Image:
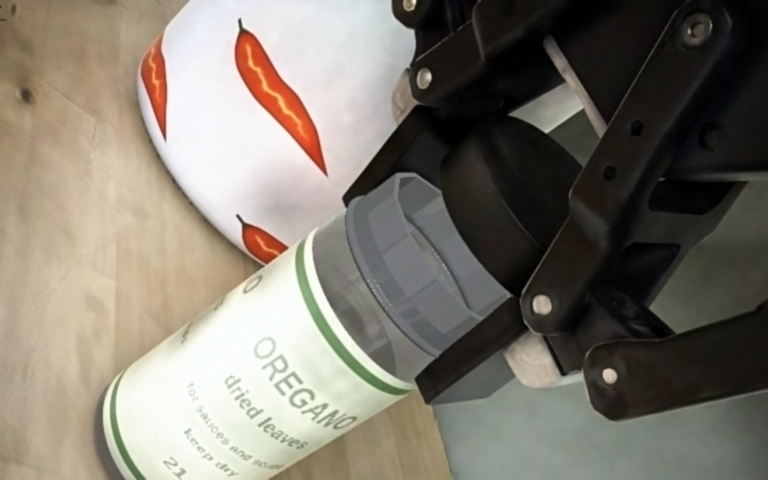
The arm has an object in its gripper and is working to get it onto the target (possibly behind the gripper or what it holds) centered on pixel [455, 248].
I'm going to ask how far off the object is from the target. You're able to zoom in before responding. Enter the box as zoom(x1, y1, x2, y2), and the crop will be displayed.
zoom(330, 80, 620, 370)
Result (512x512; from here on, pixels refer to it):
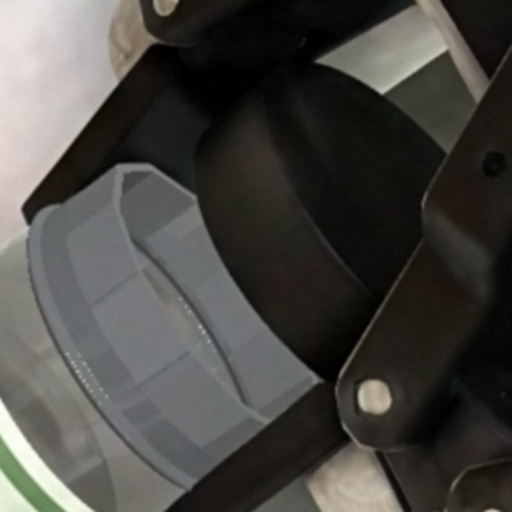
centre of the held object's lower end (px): [331, 264]
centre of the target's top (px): [221, 296]
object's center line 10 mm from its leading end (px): [384, 220]
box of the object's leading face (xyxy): [191, 119, 460, 422]
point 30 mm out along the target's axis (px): [407, 166]
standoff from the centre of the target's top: 12.3 mm
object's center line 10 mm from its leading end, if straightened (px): [391, 222]
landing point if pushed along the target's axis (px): [260, 312]
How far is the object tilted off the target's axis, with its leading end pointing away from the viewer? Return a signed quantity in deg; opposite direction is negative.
11.8
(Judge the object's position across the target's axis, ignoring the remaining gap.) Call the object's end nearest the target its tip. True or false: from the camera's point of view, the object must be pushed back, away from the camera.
False
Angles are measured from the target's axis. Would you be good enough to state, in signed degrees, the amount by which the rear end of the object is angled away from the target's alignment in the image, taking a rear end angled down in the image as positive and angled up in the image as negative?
-4.7°
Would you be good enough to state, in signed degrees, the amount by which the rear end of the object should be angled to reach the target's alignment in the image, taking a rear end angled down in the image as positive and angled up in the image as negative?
+4.7°
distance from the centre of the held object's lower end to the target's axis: 11.3 mm
